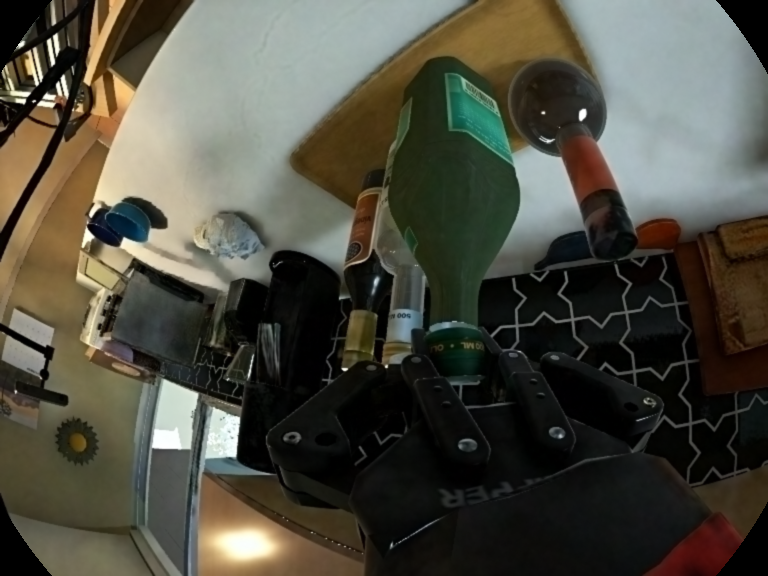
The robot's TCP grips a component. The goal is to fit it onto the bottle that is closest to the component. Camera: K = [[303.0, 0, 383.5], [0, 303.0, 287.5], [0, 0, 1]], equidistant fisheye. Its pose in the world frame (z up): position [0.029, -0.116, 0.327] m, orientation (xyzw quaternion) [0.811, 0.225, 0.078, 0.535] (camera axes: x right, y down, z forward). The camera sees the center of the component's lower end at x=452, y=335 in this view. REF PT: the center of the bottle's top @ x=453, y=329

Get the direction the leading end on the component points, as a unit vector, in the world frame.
[-0.09, -0.07, -0.99]

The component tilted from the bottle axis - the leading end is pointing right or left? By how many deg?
6.5 degrees left

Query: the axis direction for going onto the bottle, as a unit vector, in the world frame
[0.00, 0.00, -1.00]

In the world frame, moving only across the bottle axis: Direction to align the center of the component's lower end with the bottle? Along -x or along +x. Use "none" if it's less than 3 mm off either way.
none

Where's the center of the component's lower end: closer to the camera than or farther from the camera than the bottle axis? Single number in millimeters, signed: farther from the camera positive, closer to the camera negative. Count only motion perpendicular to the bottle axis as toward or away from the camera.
0

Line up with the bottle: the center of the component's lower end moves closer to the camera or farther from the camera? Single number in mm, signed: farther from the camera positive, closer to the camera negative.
0

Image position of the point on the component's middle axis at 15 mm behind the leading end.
x=454, y=364

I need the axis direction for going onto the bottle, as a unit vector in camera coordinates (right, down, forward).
[0.11, -0.90, 0.42]

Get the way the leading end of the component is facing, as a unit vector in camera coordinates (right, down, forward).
[0.00, -0.90, 0.44]

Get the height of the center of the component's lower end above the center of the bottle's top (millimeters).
3

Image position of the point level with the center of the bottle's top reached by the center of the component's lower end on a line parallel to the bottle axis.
x=453, y=329

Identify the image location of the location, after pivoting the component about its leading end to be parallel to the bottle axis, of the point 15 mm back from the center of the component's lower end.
x=451, y=364
